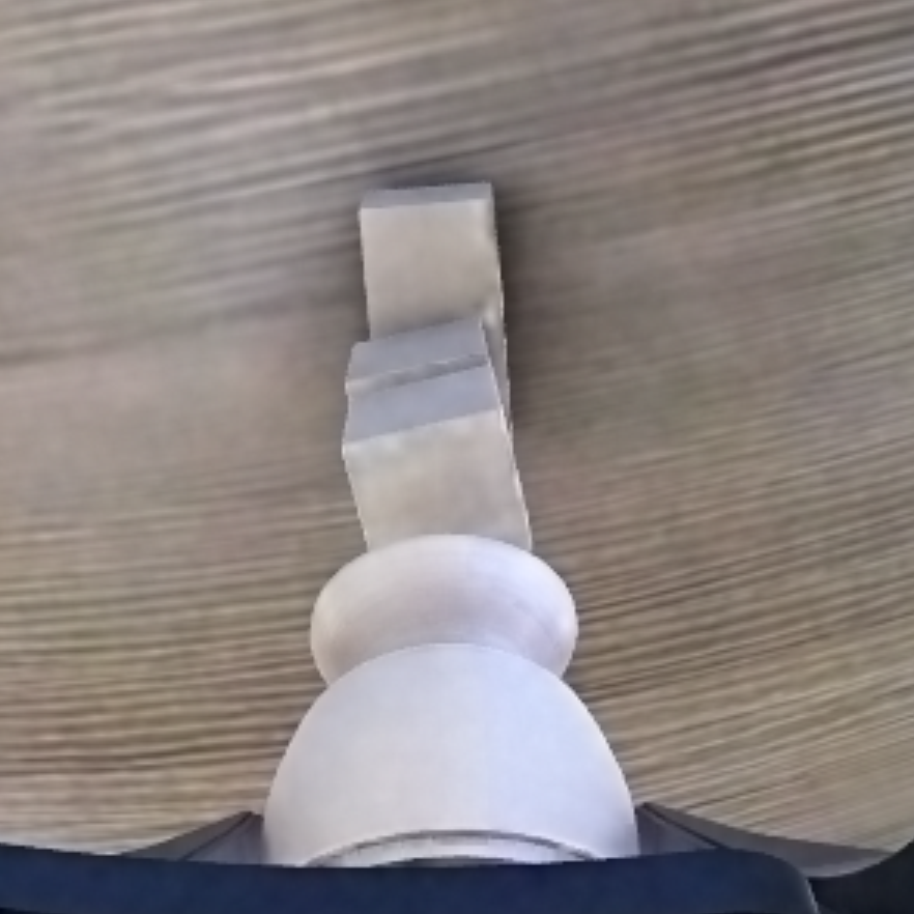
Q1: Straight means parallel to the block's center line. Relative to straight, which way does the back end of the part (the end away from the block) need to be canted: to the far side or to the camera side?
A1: Camera side

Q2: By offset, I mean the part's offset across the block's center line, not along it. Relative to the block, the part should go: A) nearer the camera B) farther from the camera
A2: A
